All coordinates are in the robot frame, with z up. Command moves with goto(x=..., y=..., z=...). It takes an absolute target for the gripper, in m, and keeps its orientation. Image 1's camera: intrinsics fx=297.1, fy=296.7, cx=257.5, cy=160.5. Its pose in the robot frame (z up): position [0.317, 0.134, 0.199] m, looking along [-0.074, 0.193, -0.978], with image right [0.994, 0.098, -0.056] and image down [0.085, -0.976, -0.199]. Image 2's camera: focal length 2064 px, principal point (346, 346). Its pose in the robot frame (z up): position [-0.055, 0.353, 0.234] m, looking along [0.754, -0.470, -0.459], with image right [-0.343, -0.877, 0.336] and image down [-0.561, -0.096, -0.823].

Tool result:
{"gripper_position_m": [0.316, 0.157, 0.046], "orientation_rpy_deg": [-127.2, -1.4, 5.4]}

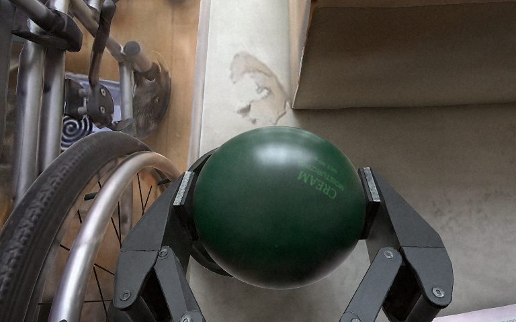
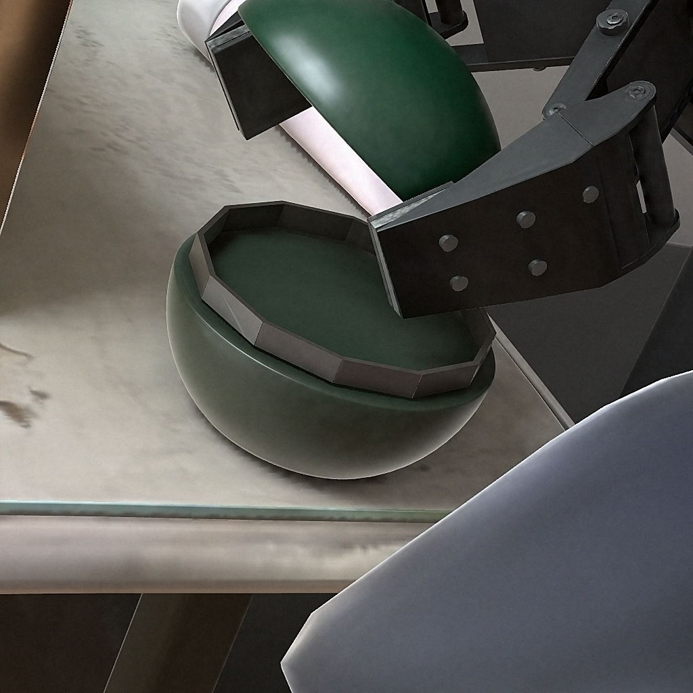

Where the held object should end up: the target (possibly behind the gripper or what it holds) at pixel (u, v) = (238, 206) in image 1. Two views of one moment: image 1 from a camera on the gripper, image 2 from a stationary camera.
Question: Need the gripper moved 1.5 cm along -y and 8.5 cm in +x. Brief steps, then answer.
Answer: Now at [0.316, 0.157, 0.046]
Move by [0.085, -0.015, 0.000]
x: 0.316 + 0.085 = 0.401
y: 0.157 - 0.015 = 0.142
z: 0.046 + 0.000 = 0.046
Answer: goto(x=0.401, y=0.142, z=0.046)
